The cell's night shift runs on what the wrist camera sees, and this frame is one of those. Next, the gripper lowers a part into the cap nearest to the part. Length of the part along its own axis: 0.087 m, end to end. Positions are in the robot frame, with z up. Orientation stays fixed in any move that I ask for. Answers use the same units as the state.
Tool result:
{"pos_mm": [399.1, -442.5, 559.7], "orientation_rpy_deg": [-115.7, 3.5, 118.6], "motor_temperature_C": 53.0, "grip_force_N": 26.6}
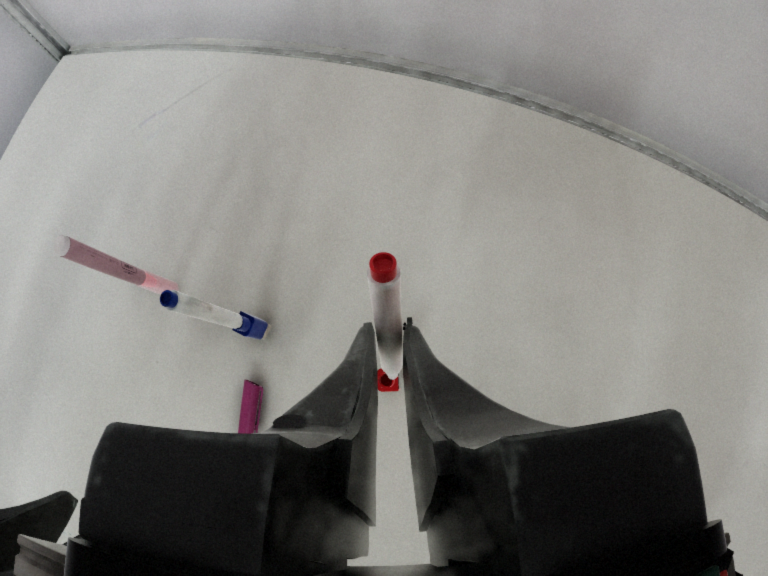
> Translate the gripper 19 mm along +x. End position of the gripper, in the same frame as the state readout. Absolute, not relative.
[418.1, -442.5, 559.7]
